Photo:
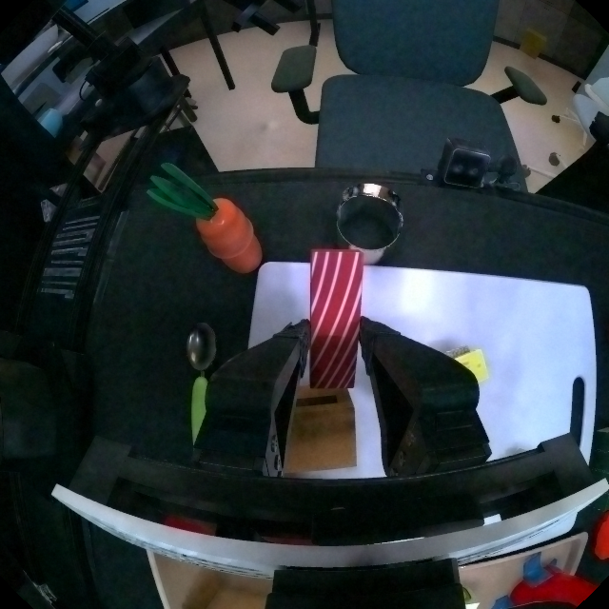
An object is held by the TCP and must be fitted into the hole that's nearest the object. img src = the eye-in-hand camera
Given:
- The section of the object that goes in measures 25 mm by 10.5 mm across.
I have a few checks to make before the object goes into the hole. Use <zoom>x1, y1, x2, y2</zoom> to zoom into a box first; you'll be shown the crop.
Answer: <zoom>210, 200, 460, 450</zoom>
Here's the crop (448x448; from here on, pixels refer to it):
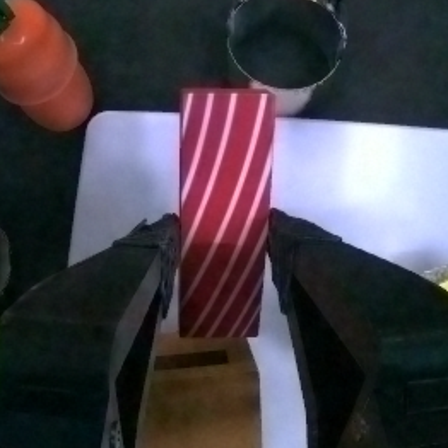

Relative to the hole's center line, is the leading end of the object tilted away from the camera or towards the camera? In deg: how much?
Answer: 13° away

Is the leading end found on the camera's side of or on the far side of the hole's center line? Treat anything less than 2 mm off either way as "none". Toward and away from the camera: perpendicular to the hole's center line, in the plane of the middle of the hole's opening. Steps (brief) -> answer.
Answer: Leading end at (217, 330), hole at (189, 360)
Gap along the axis ≈ 14.5 mm
Pushed straight in, it lands at (220, 369)
Its miss has a component of 12.3 px towards the camera
Scale that way ≈ 1.28 px/mm
Offset = 12.3 / 1.28 = 9.6 mm
So: Camera's side

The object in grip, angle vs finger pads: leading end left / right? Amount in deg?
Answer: 0°

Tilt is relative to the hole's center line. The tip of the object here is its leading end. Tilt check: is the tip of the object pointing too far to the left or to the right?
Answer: left
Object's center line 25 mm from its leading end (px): (221, 261)
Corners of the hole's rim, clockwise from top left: (152, 356), (225, 349), (229, 363), (150, 371)
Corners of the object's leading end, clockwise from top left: (177, 322), (252, 319), (258, 337), (179, 340)
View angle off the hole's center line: 64°
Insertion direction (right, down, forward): [0.10, 0.99, 0.10]
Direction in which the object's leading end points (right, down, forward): [0.00, 0.95, 0.32]
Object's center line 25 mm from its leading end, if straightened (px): (210, 255)
